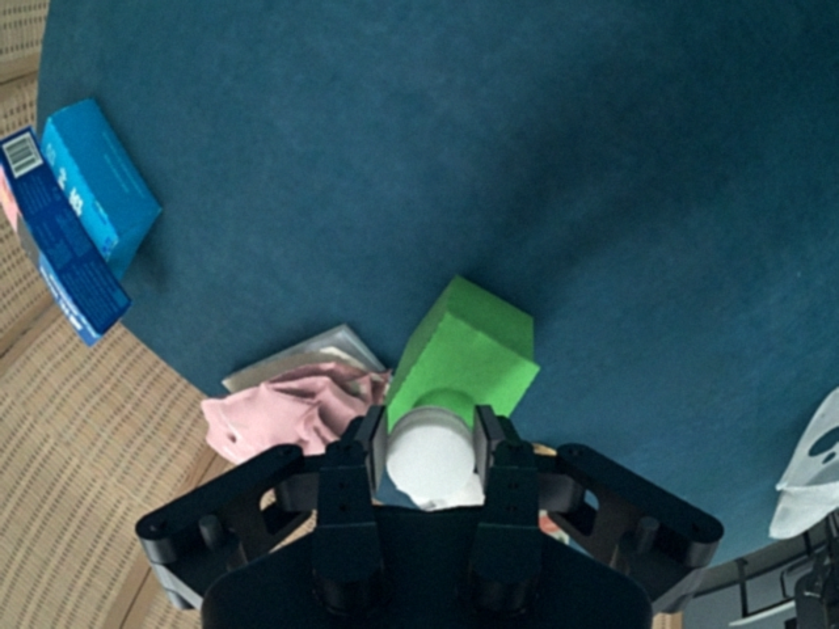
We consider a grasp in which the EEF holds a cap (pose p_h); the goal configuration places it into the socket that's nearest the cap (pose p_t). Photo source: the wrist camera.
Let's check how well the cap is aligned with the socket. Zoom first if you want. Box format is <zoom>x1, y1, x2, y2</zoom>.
<zoom>370, 360, 530, 520</zoom>
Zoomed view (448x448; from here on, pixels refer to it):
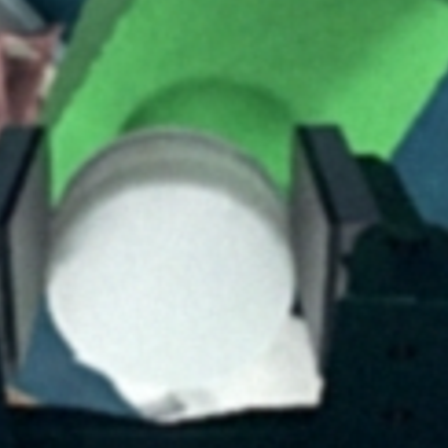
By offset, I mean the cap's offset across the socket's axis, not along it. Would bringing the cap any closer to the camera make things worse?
Yes
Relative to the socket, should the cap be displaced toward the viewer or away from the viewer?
Away from the viewer
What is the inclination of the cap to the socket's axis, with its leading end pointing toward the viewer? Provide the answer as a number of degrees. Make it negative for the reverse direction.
0
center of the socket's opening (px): [211, 172]
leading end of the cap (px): [170, 235]
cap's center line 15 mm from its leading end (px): [170, 279]
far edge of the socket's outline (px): [215, 263]
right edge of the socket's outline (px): [315, 165]
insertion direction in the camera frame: [0.03, -0.10, 0.99]
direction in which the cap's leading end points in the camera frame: [0.03, -0.09, 1.00]
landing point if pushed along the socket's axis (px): [170, 163]
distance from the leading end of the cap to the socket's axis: 7.9 mm
